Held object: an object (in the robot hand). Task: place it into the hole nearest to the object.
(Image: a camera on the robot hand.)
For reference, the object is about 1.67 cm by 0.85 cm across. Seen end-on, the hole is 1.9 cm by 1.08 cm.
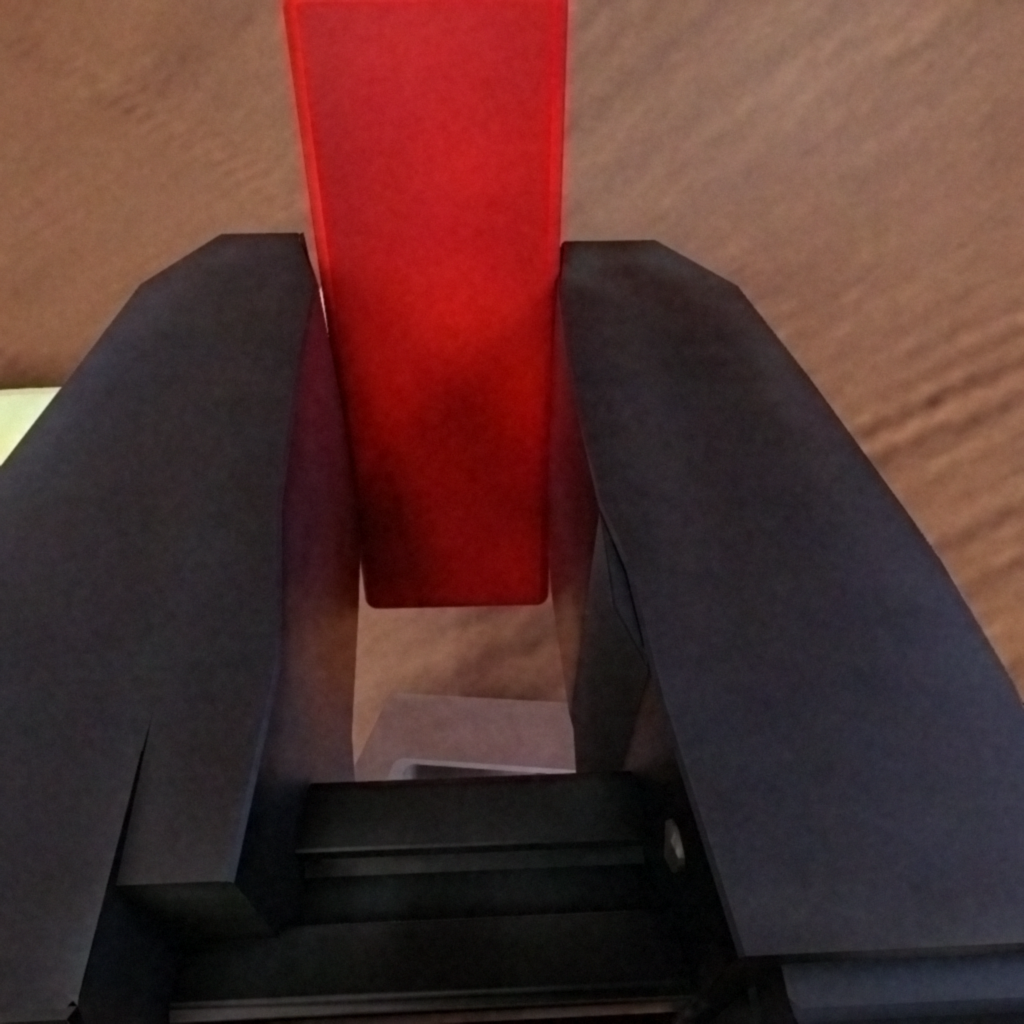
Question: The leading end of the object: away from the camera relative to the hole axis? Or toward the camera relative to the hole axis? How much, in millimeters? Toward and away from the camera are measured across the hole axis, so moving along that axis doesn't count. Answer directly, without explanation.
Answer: 0 mm
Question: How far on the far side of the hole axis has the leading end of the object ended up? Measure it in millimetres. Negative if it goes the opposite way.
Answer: 0
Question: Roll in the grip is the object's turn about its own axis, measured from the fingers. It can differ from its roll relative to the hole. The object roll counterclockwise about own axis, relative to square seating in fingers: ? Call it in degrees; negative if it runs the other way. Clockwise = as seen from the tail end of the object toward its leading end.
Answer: -1
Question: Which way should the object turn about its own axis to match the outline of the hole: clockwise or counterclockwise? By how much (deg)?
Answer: clockwise, 11°
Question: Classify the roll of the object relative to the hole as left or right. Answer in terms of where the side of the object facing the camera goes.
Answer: right
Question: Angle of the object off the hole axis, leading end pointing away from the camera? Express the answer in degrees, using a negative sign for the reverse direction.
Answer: +15
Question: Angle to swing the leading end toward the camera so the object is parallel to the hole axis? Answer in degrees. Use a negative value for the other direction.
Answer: +15
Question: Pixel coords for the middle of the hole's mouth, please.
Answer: [479, 802]
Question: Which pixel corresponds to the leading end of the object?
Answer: [458, 579]
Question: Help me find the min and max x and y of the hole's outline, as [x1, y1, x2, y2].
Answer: [379, 763, 572, 848]
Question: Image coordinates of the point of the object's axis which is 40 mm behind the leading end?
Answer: [436, 131]
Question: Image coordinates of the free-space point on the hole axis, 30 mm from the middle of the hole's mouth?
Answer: [461, 549]
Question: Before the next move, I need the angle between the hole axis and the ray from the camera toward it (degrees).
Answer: 48°
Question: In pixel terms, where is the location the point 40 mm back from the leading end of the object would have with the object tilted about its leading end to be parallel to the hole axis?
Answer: [424, 116]
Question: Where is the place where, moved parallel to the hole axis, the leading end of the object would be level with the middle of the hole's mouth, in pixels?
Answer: [474, 801]
